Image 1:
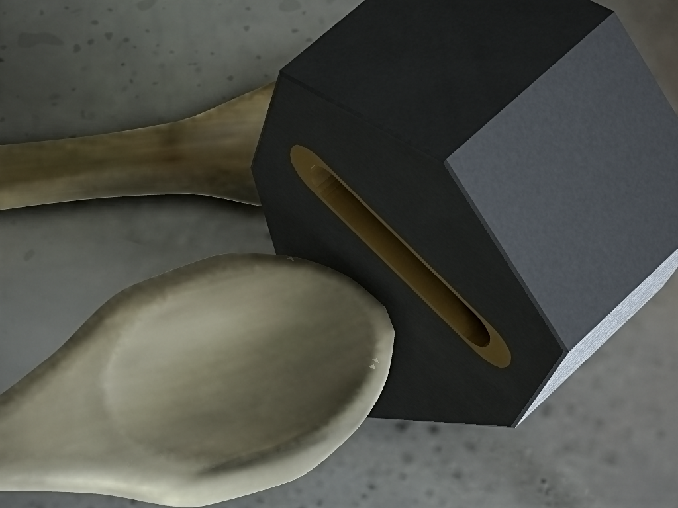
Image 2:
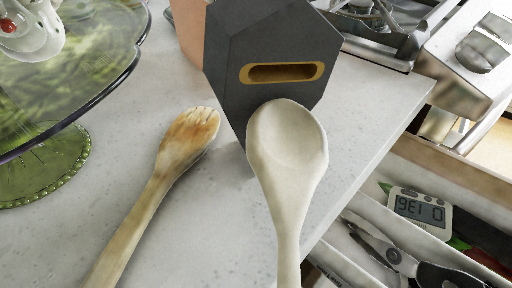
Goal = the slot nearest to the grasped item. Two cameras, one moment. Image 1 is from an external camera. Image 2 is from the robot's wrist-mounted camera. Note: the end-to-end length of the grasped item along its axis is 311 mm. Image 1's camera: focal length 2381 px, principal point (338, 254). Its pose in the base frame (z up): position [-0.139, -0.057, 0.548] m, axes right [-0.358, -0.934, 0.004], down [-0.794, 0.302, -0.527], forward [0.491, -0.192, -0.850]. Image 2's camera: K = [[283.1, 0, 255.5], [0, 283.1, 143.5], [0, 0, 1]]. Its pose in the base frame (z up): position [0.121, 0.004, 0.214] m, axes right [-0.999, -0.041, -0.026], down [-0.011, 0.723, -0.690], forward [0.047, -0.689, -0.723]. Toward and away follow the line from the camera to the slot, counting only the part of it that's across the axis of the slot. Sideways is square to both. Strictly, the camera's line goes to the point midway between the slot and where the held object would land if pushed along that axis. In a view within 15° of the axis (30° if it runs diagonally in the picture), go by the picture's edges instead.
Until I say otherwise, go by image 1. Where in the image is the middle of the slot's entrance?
(398, 256)

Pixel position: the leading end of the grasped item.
(390, 320)

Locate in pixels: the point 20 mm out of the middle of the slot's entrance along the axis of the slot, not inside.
(335, 312)

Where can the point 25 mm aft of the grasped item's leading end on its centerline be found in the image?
(286, 355)

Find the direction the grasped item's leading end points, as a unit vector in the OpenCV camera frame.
[0.94, -0.31, 0.16]

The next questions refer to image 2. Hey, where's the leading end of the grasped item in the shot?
(285, 101)

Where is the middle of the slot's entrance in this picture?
(284, 72)

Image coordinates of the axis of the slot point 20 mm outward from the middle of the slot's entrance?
(298, 87)

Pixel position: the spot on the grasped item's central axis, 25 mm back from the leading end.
(286, 124)

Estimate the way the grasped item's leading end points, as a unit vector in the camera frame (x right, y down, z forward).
[0.05, -0.74, 0.67]

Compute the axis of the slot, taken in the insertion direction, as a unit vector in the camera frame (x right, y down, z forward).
[-0.39, -0.66, 0.64]

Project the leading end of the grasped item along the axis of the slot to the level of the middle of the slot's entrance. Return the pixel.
(284, 98)

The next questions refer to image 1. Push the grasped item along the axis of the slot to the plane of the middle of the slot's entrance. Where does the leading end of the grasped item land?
(399, 311)

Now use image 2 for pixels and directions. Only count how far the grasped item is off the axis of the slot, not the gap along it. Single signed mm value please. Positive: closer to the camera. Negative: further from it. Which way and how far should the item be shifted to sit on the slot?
19.5

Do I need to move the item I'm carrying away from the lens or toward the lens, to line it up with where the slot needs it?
I need to move it toward the lens.

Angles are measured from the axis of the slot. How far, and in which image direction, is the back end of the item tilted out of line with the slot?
22° to the left

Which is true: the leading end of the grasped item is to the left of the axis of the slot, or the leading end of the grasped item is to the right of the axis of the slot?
Left

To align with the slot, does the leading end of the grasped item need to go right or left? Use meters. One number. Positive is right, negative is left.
0.0122
